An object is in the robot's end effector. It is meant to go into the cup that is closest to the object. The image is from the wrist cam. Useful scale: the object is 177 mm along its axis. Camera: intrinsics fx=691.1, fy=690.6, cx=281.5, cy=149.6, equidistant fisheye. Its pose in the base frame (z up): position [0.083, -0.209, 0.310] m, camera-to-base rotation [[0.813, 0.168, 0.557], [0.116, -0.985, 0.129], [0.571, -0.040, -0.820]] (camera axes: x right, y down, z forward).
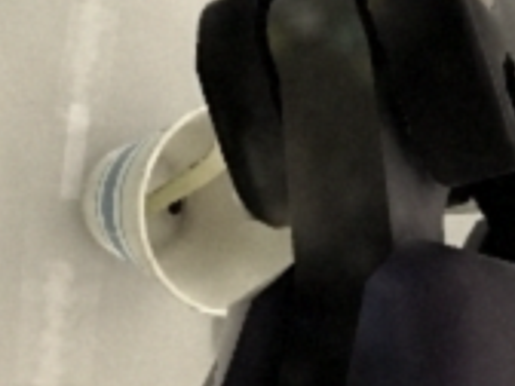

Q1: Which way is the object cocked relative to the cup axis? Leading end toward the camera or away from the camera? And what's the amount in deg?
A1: Can't tell exactly from this view: somewhere between 12° toward and 31° away. I'd look again from closer, or from another side.

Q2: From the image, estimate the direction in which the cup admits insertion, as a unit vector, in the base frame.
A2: [0.00, 0.00, -1.00]

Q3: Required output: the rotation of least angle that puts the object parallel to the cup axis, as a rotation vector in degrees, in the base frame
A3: [3, 1, 0]

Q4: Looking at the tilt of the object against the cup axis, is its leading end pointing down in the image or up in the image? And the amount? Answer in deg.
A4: Unclear from this view: somewhere between 30° up and 13° down. I'd look again from closer, or from another side.

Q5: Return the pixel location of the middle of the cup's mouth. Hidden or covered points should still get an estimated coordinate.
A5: (239, 208)

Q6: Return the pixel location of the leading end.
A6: (238, 206)

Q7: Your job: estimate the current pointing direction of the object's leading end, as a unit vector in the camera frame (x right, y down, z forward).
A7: [-0.56, 0.10, 0.82]

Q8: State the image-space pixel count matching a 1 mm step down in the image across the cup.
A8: 2.5

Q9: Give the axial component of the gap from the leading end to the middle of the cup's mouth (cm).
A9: 0.12 cm

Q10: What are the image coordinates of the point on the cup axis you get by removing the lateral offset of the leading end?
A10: (240, 209)

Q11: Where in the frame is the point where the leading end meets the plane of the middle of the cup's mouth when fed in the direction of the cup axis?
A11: (237, 206)
